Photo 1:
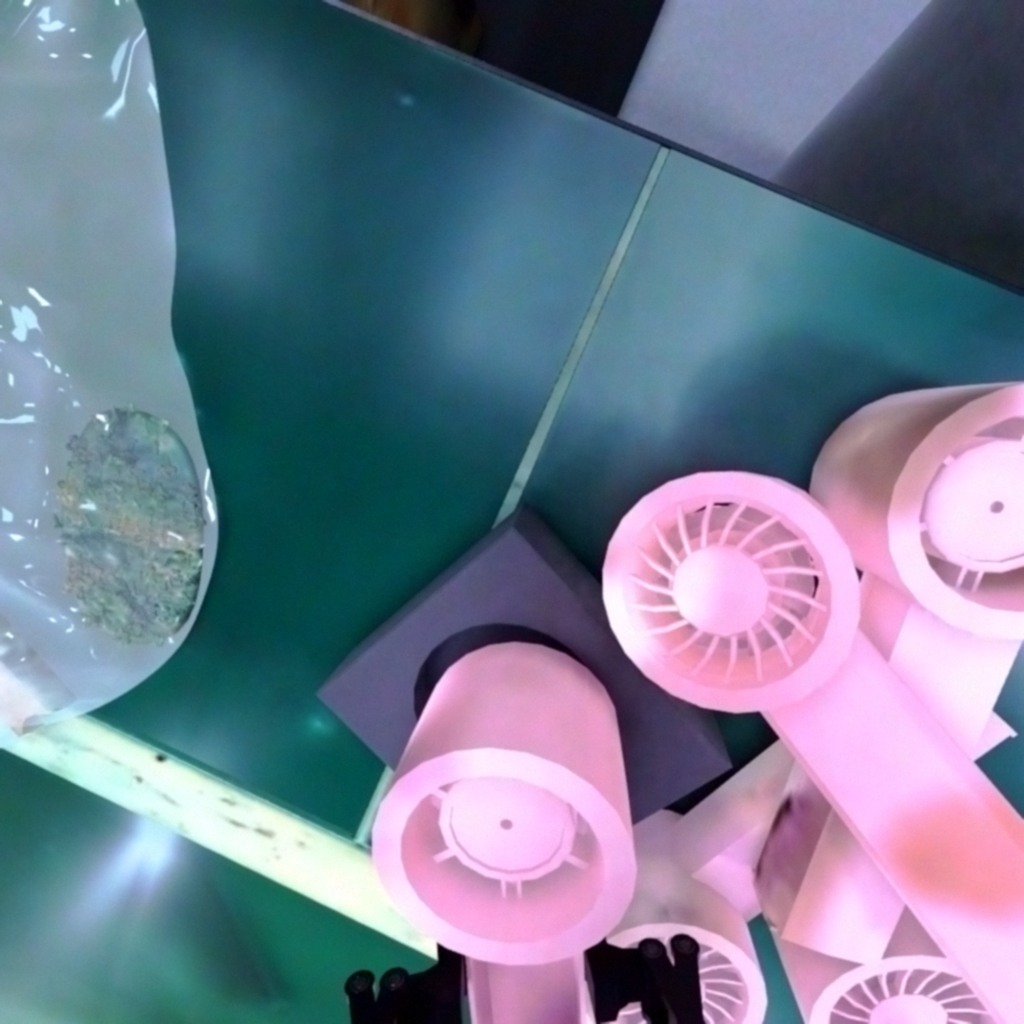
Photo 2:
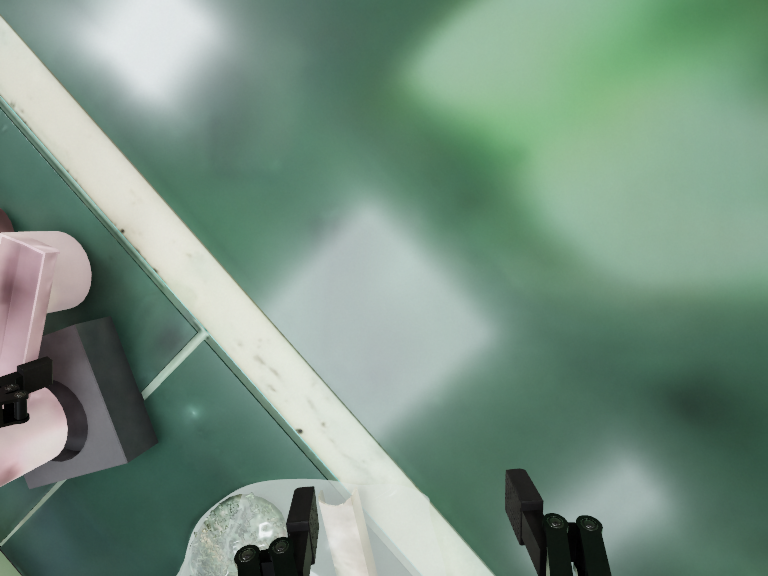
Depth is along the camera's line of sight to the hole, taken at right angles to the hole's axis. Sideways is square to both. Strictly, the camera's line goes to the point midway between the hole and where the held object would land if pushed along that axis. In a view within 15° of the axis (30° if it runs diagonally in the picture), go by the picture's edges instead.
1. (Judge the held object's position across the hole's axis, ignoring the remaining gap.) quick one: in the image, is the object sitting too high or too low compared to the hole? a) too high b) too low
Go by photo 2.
a
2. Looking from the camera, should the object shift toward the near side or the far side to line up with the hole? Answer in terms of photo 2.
Near side
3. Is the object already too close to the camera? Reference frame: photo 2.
No
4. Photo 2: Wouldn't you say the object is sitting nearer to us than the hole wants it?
No
